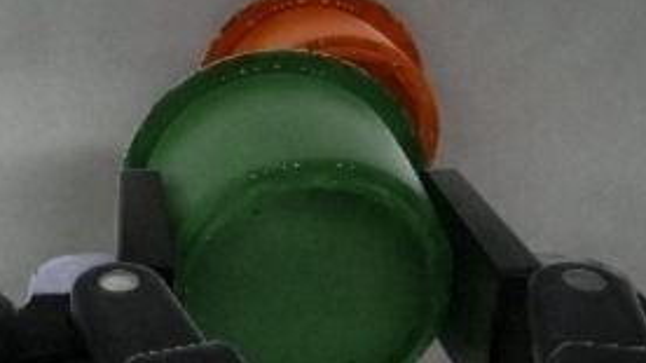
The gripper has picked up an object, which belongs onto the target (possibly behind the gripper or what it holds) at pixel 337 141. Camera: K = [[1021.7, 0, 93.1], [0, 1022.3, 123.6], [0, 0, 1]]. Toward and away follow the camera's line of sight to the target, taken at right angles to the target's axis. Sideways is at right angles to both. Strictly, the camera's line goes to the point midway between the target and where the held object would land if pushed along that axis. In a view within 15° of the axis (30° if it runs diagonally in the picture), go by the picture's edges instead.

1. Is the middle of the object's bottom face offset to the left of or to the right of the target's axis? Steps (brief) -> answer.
Leading end at (270, 192), target at (337, 141)
Gap along the axis ≈ 18.5 mm
Pushed straight on, it lands at (257, 158)
Its miss has a component of 79.1 px to the left
Scale that way ≈ 5.17 px/mm
Offset = 79.1 / 5.17 = 15.3 mm
Answer: Left
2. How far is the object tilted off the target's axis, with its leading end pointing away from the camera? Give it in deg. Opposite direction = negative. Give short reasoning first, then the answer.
Leading end at (270, 192)
30 mm back along its center line: (301, 277)
If it were straight, that would be at (298, 263)
The difference has a component of 14.1 px further from the camera
At about 6.02 px/mm, that's 14.1 / 6.02 = 2.3 mm
Its rear end leans asin(2.3 / 30) = 4° that way, so its leading end points nearer to the camera
Answer: -4
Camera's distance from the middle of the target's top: 20.5 cm
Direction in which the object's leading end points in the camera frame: [0.01, -0.37, 0.93]
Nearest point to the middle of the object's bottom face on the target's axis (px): (358, 173)
